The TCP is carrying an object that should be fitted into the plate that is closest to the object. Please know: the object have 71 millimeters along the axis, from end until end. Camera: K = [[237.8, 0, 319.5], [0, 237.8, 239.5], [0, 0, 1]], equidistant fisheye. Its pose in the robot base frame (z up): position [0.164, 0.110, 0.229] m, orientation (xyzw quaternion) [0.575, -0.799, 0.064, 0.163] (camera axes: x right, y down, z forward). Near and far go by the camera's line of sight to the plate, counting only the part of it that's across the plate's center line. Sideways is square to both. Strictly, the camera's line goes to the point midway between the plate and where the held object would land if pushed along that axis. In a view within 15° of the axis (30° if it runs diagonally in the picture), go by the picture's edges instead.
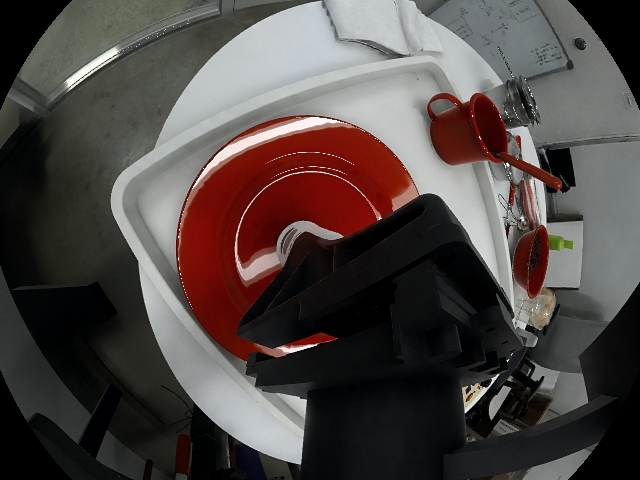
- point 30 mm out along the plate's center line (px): (330, 264)

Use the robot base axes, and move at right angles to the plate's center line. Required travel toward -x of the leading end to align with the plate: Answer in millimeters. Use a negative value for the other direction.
16.7

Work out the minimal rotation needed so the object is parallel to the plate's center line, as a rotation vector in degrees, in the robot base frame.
[-4, 5, 0]
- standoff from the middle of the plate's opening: 8.8 mm
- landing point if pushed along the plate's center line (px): (299, 246)
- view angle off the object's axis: 23°
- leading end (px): (302, 247)

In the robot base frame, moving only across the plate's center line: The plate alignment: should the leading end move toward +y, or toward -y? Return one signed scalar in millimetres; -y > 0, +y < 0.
13.2

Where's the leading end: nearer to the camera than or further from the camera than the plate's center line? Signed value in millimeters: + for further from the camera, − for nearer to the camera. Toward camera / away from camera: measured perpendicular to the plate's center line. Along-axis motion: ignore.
-21.1
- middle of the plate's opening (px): (318, 258)

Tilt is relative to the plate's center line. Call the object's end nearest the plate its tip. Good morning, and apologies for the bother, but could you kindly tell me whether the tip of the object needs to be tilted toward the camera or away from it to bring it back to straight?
Away

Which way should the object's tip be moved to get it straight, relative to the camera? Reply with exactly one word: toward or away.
away

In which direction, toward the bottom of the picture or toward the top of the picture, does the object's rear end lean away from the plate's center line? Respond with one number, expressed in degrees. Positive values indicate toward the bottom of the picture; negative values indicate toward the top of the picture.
1

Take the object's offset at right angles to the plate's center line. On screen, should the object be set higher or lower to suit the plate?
lower

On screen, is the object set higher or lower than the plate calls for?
higher
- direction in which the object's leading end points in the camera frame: [-0.42, -0.15, 0.89]
